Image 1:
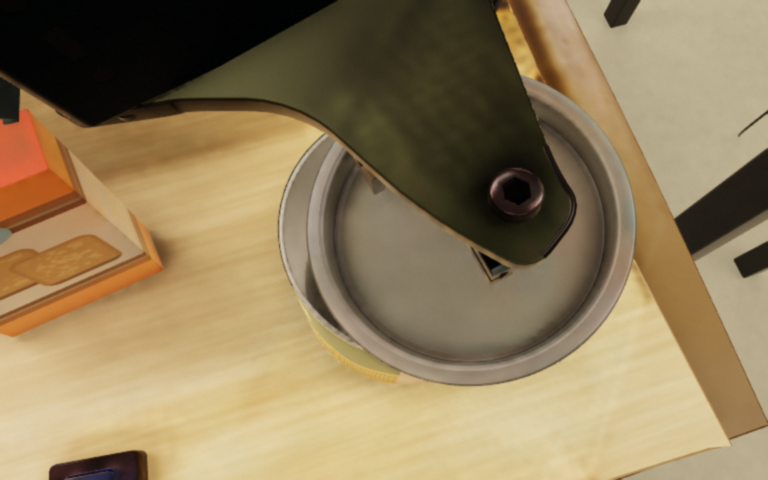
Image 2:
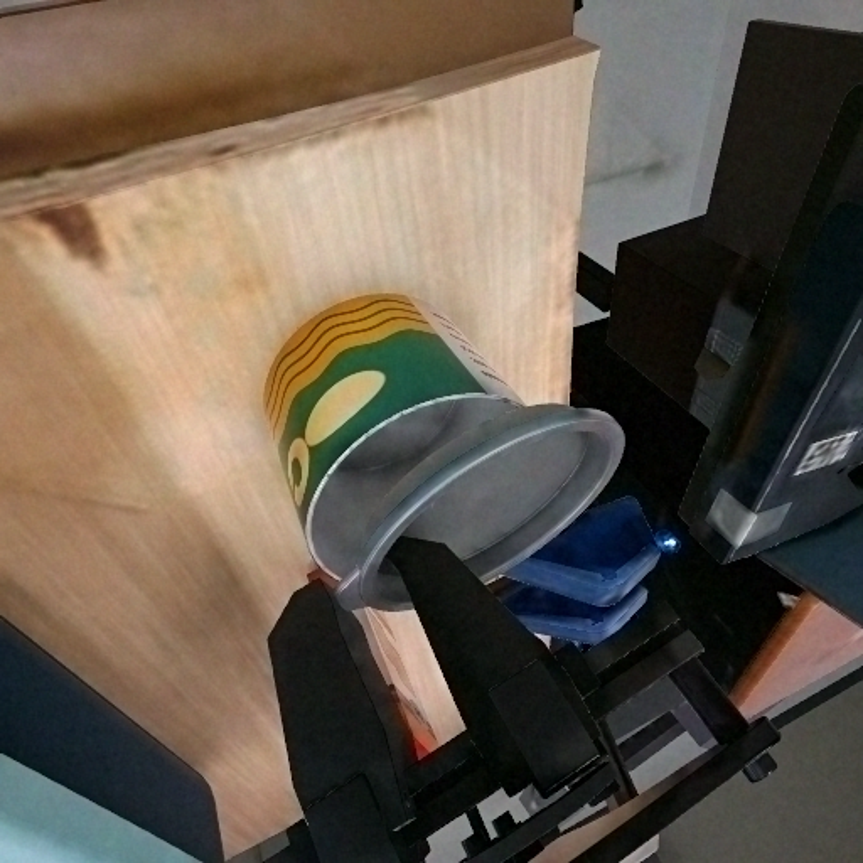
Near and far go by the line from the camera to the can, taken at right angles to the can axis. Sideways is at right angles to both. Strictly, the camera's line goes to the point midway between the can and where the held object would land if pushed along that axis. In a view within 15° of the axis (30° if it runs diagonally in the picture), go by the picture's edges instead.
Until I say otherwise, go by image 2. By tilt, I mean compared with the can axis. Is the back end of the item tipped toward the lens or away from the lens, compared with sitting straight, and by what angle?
Away from the lens, 13°
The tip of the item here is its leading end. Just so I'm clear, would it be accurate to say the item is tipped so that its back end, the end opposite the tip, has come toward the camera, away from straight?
No
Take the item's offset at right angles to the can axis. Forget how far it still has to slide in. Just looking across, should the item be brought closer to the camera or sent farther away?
farther away
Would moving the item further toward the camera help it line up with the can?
No
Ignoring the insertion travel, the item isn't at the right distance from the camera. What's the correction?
Move it farther from the camera.
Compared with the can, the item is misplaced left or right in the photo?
Right
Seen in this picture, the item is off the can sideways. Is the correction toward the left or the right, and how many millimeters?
Toward the left, 9.5 mm
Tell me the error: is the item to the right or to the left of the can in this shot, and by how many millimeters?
To the right, 9.5 millimeters
